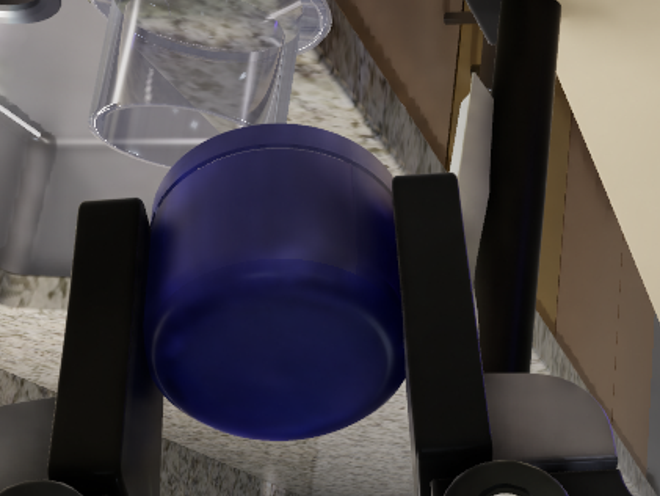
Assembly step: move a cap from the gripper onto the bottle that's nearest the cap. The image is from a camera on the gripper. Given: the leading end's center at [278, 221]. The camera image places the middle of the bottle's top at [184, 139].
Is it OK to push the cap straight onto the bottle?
No. Tilt the cap's rear end 4° left and 31° away from the camera, pivoting on its leading end. Shift the cap 13.2 mm left and 7.5 mm away from the camera. Then push it straight on.
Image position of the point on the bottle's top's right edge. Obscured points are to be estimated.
[282, 155]
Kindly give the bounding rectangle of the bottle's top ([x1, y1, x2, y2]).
[87, 100, 282, 174]
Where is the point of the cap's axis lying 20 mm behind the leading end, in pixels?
[279, 344]
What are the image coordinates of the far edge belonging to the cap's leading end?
[267, 309]
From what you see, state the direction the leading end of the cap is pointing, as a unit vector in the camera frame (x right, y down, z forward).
[-0.02, -0.66, 0.75]
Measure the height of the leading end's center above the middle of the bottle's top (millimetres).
11.1 mm
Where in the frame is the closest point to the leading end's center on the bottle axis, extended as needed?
[170, 221]
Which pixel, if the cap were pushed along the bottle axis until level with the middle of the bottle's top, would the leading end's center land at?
[291, 136]
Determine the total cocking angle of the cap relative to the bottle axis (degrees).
32°
